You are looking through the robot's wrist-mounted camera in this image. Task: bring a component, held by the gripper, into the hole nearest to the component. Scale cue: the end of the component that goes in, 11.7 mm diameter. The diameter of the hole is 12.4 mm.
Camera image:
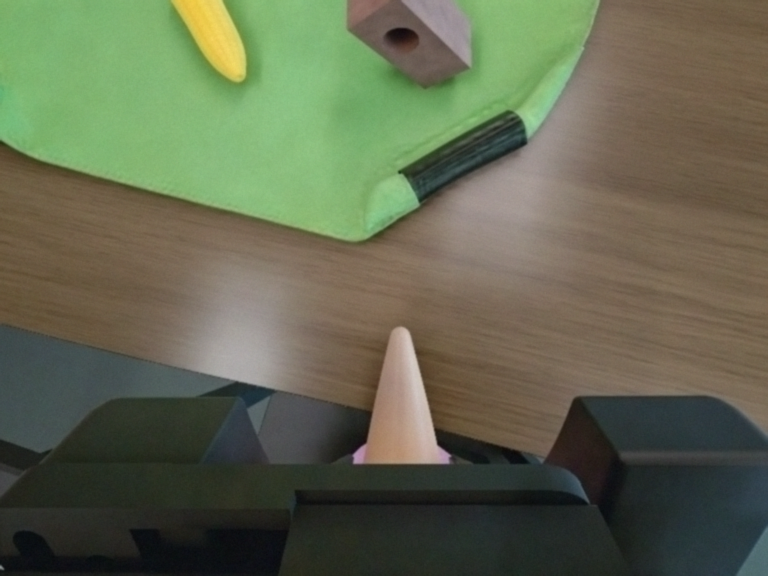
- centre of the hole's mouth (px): (400, 41)
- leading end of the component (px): (400, 327)
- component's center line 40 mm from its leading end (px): (400, 435)
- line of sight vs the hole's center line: 53°
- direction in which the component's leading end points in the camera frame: [-0.02, -0.95, -0.31]
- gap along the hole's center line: 95.1 mm
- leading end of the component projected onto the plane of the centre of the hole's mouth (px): (402, 40)
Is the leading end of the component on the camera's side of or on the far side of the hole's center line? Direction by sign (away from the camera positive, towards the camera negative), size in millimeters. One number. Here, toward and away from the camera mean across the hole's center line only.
-0.6
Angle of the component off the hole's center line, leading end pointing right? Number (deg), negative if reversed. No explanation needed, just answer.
-1
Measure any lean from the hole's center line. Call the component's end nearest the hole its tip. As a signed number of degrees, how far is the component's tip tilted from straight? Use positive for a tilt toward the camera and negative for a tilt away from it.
+23°
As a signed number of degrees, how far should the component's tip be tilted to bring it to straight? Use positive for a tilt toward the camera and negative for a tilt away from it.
-23°
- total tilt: 23°
